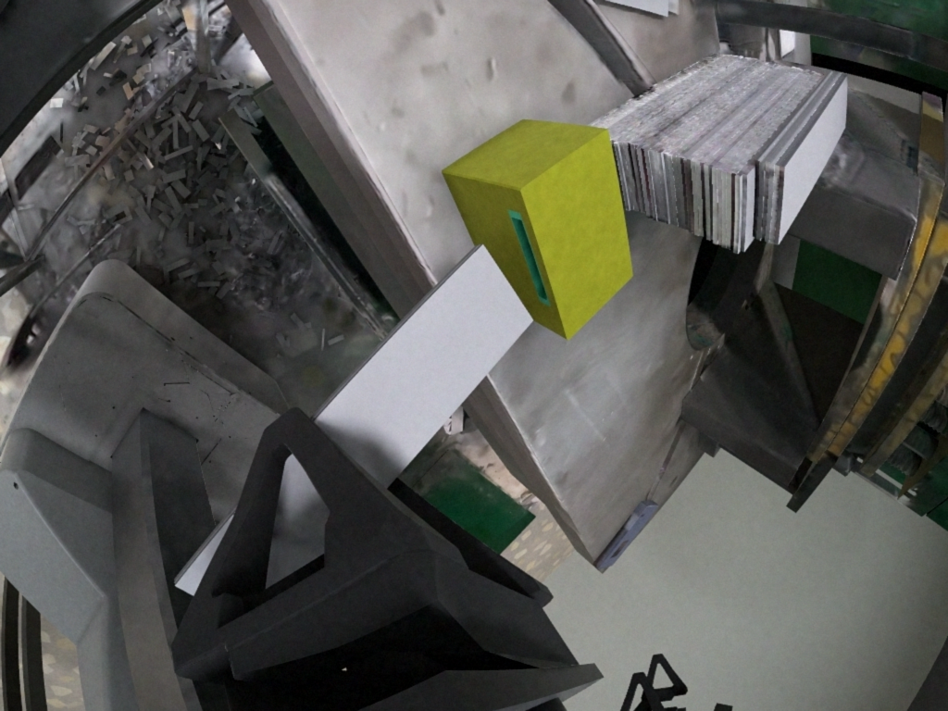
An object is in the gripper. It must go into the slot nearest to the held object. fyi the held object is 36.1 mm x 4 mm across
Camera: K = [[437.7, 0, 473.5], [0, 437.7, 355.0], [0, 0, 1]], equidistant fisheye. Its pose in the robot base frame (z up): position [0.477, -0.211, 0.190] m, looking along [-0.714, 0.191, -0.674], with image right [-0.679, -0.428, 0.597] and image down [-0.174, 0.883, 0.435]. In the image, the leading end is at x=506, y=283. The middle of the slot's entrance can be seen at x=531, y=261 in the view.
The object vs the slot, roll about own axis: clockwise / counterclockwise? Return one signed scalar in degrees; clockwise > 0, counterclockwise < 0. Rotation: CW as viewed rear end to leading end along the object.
-15

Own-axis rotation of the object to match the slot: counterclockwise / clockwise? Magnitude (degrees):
Clockwise, 15 degrees

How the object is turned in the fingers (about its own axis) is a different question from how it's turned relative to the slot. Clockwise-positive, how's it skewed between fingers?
-13°

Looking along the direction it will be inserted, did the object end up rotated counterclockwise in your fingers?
Yes

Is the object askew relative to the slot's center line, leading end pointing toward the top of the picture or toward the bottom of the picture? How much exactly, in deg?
Up, 6 degrees

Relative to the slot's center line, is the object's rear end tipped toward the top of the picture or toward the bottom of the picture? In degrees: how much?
Down, 6 degrees

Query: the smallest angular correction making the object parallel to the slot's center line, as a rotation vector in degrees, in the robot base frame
[-5, 3, -3]

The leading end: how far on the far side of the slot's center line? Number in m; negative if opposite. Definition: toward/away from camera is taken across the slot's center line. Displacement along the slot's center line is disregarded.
0.004

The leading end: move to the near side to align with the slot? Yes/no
Yes

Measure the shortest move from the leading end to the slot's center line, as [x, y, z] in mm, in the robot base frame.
[2.7, -1.7, 2.9]

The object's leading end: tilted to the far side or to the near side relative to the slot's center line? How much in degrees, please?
Far side, 3 degrees
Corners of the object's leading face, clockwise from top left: x=476, y=244, x=483, y=244, x=533, y=320, x=526, y=319
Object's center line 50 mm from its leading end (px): x=410, y=388
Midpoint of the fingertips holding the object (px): x=323, y=445
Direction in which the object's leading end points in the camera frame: [0.64, -0.72, 0.26]
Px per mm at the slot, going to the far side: 1.3
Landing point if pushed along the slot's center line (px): x=527, y=265
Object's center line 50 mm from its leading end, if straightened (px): x=398, y=377
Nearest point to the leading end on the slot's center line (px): x=509, y=279
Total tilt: 7 degrees
